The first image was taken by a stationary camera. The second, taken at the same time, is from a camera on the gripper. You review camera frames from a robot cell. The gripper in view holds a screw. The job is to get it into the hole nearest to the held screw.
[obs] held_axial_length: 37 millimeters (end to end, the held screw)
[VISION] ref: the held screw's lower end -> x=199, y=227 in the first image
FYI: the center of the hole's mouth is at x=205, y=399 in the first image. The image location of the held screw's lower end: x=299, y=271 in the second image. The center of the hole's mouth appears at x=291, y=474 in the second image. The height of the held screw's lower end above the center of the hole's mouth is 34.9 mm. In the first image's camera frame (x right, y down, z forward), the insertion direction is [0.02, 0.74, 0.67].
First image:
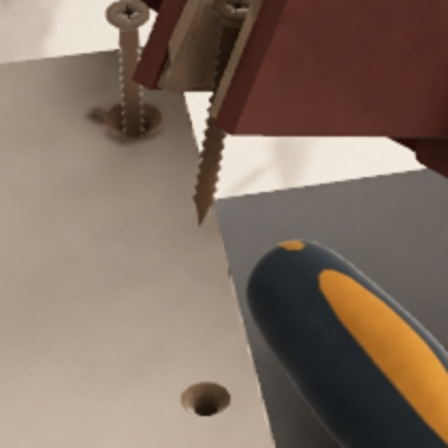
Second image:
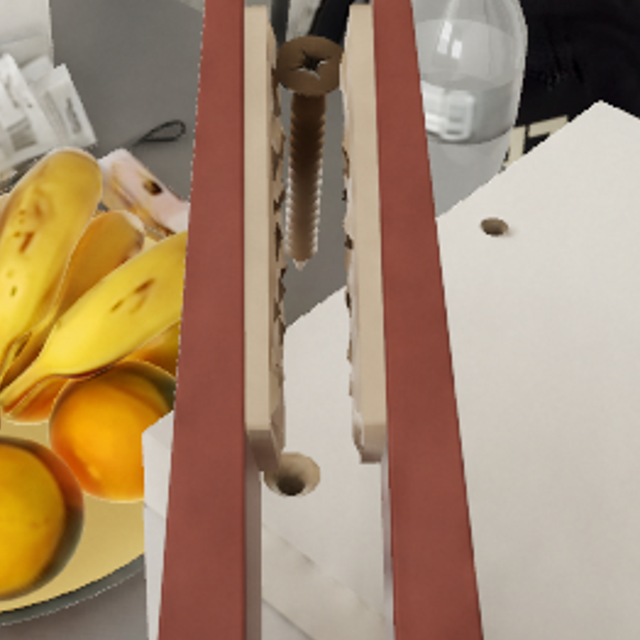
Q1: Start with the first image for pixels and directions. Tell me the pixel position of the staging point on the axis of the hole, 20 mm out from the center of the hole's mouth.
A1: x=201, y=300

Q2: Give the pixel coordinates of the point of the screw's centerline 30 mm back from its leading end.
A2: x=230, y=46

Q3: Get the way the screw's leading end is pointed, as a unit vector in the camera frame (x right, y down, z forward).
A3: [-0.16, 0.86, 0.49]

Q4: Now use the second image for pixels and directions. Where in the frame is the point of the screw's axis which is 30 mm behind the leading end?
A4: x=308, y=107

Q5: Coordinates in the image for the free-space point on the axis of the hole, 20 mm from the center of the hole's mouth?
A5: x=297, y=365

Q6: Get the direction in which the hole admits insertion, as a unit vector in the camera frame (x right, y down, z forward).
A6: [-0.05, 0.79, 0.61]

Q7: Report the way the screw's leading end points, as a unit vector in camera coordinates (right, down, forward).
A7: [-0.05, 0.59, 0.80]

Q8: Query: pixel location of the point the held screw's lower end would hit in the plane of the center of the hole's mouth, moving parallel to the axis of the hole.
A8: x=288, y=471

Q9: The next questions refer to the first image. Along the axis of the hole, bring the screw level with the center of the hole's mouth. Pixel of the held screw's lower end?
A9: x=205, y=401

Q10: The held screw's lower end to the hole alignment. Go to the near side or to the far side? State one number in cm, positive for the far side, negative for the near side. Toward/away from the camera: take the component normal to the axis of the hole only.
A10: 0.1

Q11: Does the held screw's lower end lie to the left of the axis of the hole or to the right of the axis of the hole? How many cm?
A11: 0.0 cm

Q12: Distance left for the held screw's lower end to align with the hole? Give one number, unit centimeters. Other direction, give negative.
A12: 0.0

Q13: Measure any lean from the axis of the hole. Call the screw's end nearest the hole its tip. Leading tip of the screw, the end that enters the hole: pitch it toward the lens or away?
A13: Away

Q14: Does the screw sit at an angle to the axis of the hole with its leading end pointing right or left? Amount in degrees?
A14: Left, 10°

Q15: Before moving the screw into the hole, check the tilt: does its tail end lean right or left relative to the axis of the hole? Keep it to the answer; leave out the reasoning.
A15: Right

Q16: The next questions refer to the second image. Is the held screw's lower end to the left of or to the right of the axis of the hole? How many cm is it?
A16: 0.0 cm
